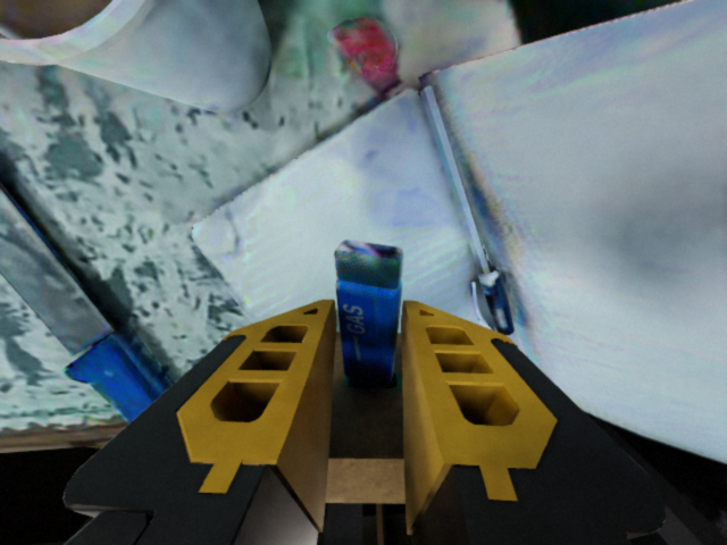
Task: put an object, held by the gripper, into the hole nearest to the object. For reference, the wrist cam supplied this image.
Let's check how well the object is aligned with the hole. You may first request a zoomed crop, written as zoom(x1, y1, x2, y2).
zoom(190, 160, 450, 420)
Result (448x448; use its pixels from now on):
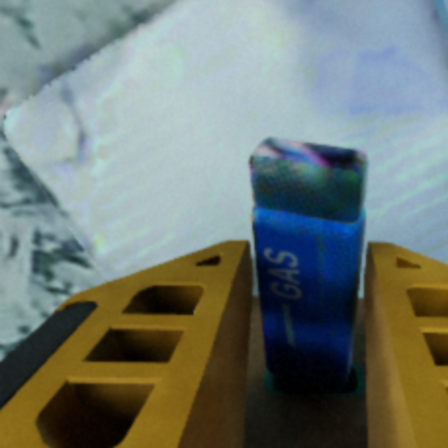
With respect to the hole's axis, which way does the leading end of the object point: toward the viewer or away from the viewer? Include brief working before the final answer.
If it were straight, the object would be seen about 49° from end-on
It's seen about 32° from end-on
Its back end leans 49 - 32 = 17° toward the viewer, so its leading end points away from the viewer
=> Away
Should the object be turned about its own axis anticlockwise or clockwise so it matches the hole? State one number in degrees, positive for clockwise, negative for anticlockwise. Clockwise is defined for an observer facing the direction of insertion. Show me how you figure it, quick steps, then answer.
Across its leading end, its midline runs from (271, 359) to (346, 381)
Matched to the hole, that would run from (268, 370) to (347, 369)
So it's rolled about 18° clockwise
=> -18
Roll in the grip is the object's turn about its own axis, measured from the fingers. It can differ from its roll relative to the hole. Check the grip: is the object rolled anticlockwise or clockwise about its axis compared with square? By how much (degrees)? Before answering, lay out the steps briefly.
Across its leading end, its midline runs from (271, 359) to (346, 381)
Square in the fingers, that would run from (268, 369) to (347, 371)
So it's rolled about 15° clockwise
=> Clockwise, 15 degrees
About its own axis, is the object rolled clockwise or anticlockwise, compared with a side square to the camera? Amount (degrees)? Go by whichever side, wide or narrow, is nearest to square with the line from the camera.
Clockwise, 16 degrees
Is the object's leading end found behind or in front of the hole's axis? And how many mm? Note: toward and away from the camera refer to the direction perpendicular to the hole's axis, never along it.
Behind, 0.2 mm
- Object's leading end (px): (308, 370)
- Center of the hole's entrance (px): (314, 376)
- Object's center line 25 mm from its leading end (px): (308, 308)
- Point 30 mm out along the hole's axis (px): (317, 276)
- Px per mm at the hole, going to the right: 3.8
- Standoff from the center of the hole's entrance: 1.9 mm
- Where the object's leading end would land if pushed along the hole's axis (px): (307, 375)
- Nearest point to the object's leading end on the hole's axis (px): (314, 371)
